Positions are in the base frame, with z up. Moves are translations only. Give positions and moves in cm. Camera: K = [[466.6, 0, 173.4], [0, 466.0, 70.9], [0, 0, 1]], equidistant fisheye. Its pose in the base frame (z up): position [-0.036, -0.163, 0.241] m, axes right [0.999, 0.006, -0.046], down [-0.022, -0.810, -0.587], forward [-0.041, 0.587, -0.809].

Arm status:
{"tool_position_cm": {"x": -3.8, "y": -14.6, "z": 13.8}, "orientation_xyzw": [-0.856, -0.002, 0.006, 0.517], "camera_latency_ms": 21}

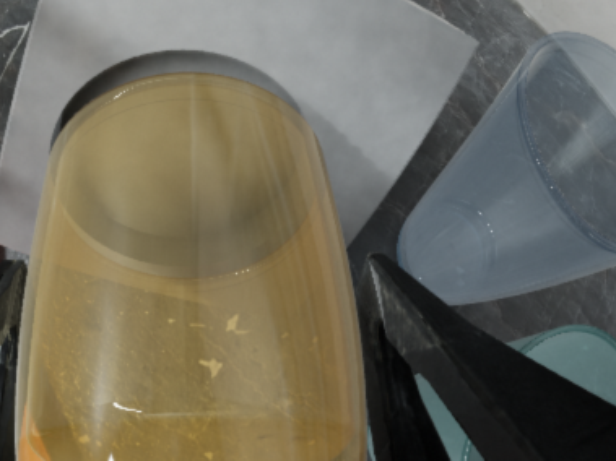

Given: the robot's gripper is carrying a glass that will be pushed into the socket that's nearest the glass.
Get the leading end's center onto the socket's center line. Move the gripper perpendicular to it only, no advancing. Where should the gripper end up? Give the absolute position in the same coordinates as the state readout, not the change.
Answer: {"x": -3.9, "y": -14.6, "z": 13.8}
